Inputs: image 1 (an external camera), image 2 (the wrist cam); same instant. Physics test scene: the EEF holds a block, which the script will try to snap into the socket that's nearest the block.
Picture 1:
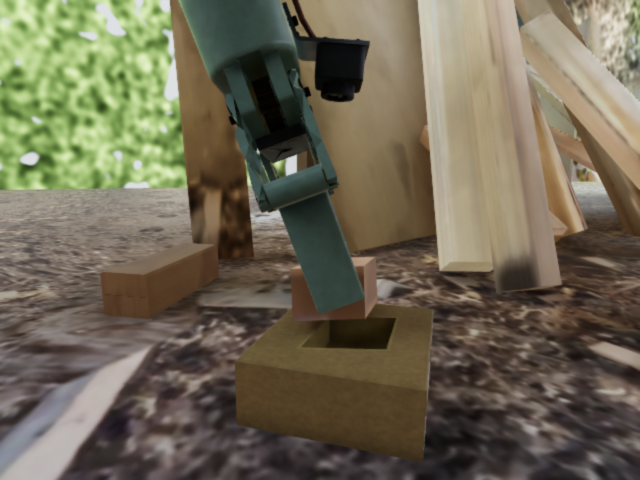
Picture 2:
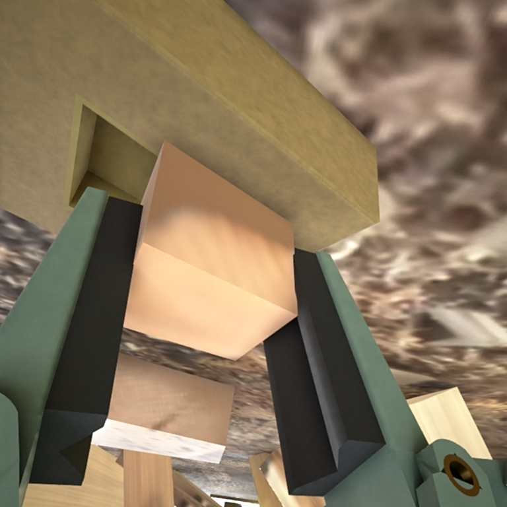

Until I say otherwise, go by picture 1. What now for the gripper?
Swing the block's back end 3° right and 6° to the near side, pivoting on its leading end. Shift the block 7.5 mm right and 16.6 mm to the near side. Then guide it straight in.
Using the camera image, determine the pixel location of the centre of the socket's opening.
[352, 331]
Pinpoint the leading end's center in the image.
[338, 310]
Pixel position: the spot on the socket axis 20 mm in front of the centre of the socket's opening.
[353, 292]
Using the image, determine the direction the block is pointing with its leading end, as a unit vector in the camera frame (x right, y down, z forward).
[0.04, 1.00, 0.08]
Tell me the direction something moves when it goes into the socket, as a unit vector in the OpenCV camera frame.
[-0.01, 0.98, 0.18]
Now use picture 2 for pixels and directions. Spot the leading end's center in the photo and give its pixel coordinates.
[209, 226]
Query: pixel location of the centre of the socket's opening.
[146, 203]
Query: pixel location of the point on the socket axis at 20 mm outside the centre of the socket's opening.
[123, 265]
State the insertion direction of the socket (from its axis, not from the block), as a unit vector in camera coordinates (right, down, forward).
[0.13, -0.82, 0.56]
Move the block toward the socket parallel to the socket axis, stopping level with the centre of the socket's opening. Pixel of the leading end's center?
[213, 213]
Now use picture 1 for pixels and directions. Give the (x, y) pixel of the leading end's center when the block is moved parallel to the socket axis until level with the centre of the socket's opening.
[338, 318]
